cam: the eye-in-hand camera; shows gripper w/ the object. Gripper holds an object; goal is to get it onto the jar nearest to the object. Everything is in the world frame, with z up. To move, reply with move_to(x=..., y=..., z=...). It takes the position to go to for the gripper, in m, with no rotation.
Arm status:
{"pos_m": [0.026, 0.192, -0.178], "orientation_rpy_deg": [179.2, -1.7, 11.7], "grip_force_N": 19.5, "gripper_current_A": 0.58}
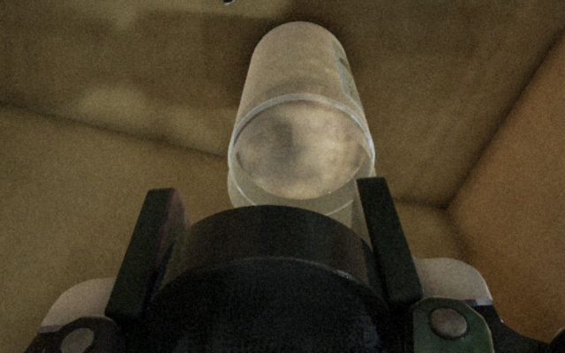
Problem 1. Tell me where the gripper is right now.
[0.026, 0.192, -0.178]
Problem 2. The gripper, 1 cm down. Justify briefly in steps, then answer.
Now at [0.026, 0.192, -0.178]
Move by [0.000, 0.000, -0.010]
x: 0.026 + 0.000 = 0.026
y: 0.192 + 0.000 = 0.192
z: -0.178 - 0.010 = -0.188
=> move_to(x=0.026, y=0.192, z=-0.188)
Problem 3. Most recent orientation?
[179.2, -1.7, 11.7]
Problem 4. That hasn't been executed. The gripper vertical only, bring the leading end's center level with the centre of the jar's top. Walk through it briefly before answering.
Now at [0.026, 0.192, -0.178]
Move by [0.000, 0.000, -0.031]
x: 0.026 + 0.000 = 0.026
y: 0.192 + 0.000 = 0.192
z: -0.178 - 0.031 = -0.209
=> move_to(x=0.026, y=0.192, z=-0.209)
